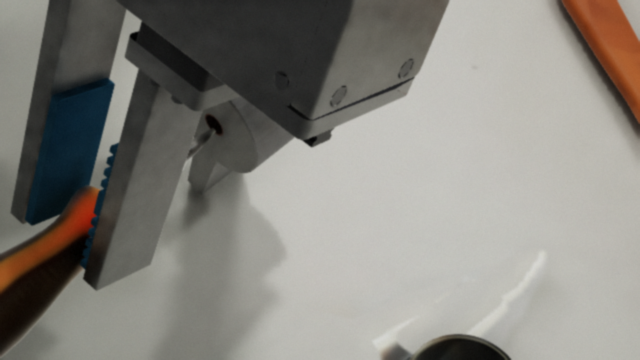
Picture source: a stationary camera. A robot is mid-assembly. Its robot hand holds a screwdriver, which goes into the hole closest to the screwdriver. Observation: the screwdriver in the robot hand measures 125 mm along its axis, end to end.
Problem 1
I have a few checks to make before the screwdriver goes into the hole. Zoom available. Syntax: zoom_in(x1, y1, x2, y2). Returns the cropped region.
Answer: zoom_in(160, 100, 260, 200)
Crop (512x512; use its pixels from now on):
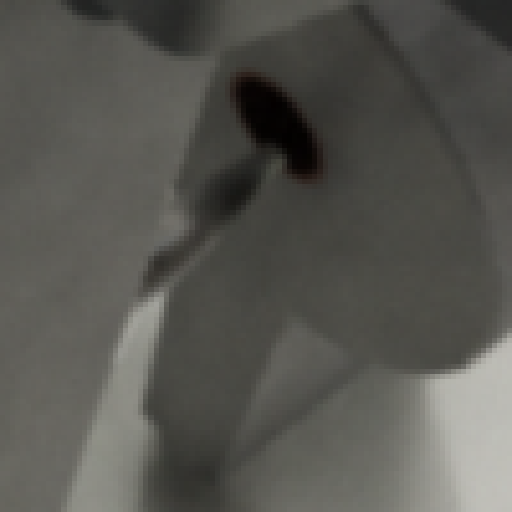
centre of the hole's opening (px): (277, 126)
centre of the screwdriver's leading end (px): (276, 153)
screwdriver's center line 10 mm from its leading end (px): (161, 245)
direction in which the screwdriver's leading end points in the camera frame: [0.67, -0.59, 0.45]
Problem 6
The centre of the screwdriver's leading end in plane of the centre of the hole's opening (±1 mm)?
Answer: yes
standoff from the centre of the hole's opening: 0.6 mm
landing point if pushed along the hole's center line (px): (282, 148)
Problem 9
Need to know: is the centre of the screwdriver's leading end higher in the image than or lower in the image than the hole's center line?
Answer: lower
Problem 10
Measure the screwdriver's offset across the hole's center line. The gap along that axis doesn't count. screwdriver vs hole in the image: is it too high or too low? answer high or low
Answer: low
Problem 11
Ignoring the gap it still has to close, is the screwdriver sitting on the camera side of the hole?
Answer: No
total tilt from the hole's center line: 2°
